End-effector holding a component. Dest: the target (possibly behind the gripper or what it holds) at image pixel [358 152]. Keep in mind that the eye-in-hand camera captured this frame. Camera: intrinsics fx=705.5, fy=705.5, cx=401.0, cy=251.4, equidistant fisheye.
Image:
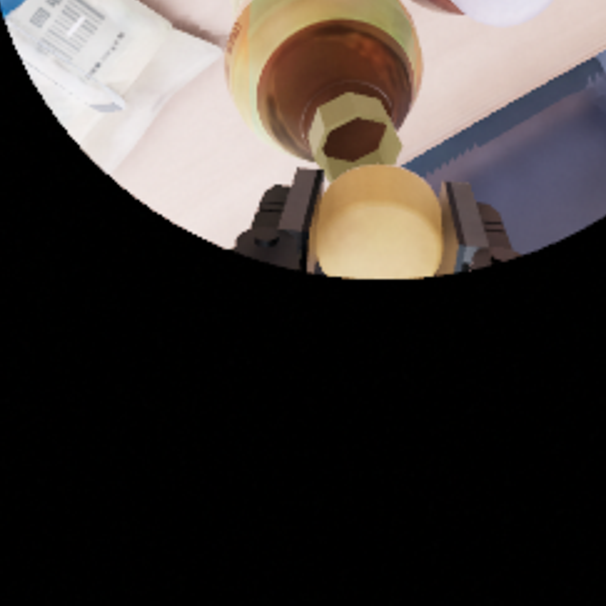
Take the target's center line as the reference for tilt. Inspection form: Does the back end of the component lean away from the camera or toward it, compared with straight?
The back end leans 4° toward the camera.

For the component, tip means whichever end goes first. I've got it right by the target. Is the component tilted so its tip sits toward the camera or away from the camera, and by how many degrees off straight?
Tip away from the camera, 4°

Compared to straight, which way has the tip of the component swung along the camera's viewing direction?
Away from the camera

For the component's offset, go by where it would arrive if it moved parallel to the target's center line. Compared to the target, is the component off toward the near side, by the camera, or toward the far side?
Toward the far side, 1.5 mm.

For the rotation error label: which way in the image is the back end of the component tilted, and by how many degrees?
Left, 13°

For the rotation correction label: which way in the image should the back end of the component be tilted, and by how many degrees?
Right, 13°
